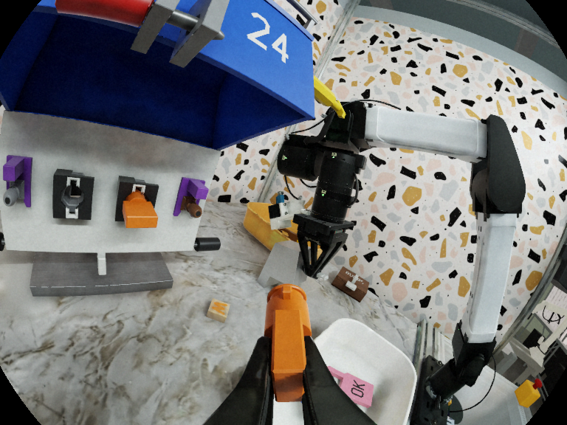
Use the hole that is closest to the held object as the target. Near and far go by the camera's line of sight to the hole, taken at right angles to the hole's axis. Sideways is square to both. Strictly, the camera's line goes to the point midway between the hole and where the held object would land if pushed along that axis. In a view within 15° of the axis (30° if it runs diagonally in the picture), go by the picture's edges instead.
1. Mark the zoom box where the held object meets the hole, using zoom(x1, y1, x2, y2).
zoom(280, 200, 380, 300)
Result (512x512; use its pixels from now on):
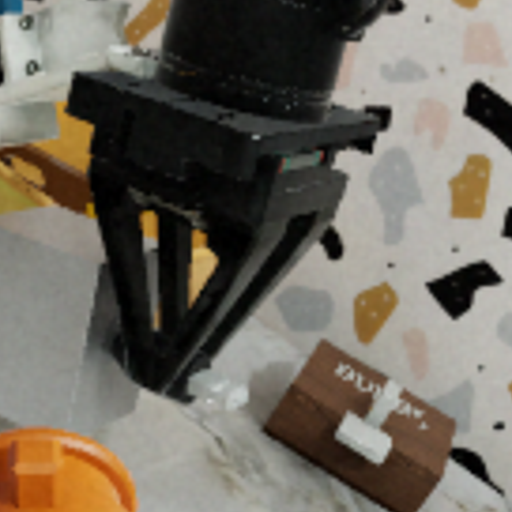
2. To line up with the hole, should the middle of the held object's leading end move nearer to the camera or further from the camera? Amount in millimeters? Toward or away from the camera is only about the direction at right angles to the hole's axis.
Can't tell exactly from this view: probably between 4.0 mm nearer and 8.0 mm further. A closer look or another angle would help.
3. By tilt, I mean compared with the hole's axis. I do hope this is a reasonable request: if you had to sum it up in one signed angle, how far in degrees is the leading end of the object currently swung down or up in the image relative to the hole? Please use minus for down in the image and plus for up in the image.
+3°
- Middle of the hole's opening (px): (120, 333)
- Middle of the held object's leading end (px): (117, 344)
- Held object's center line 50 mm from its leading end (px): (241, 401)
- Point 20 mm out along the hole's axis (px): (169, 352)
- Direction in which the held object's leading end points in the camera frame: [-0.76, -0.25, 0.59]
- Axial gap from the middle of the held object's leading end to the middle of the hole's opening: 1.3 mm
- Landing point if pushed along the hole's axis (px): (114, 342)
